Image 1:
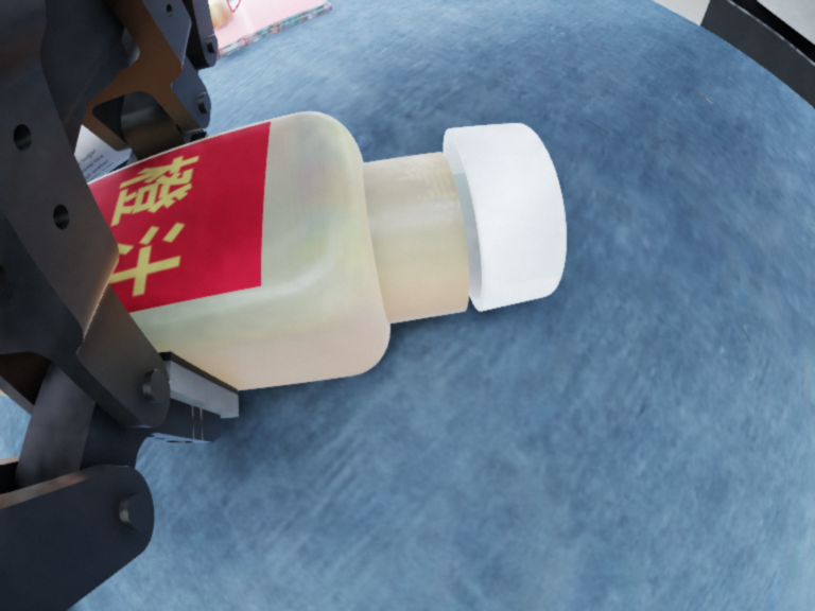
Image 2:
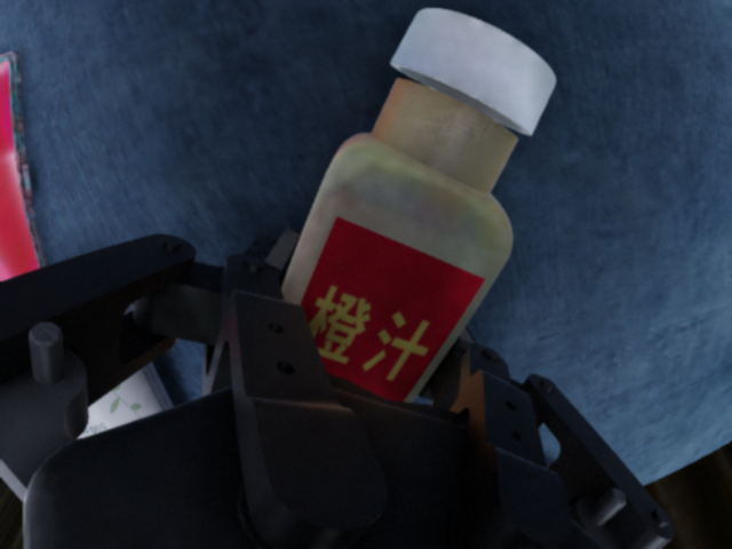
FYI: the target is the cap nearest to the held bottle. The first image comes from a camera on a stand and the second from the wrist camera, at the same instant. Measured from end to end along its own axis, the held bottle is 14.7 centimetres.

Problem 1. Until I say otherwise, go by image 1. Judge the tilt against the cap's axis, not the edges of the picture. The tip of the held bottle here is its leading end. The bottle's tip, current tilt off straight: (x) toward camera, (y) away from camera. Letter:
y

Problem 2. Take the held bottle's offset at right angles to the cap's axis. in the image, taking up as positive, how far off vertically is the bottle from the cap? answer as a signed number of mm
-2.1 mm

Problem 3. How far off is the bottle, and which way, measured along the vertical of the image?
2.1 mm toward the bottom

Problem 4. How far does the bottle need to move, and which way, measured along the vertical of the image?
2.1 mm toward the top

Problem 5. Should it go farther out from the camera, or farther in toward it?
Farther in toward the camera, 1.6 mm.

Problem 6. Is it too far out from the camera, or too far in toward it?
Too far out from the camera, 1.6 mm.
